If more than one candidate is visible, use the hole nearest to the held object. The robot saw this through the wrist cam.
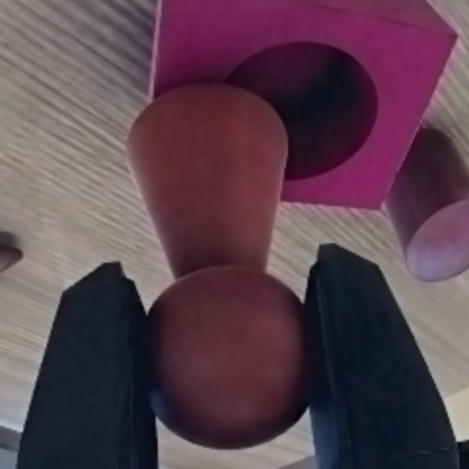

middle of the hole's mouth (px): x=296, y=116
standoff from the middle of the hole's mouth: 2.5 mm
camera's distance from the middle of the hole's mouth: 13.2 cm
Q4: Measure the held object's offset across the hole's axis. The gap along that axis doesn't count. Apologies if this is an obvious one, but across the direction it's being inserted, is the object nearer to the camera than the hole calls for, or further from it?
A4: further
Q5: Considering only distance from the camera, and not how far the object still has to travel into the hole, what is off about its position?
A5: It is too far from the camera
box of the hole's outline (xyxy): [211, 42, 378, 180]
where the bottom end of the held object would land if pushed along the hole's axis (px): x=206, y=143
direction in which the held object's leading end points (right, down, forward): [-0.04, -0.78, 0.63]
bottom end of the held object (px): x=207, y=149
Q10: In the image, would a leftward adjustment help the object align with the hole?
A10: No
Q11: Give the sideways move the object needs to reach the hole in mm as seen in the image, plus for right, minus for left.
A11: +22.7 mm
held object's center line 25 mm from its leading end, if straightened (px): x=213, y=223
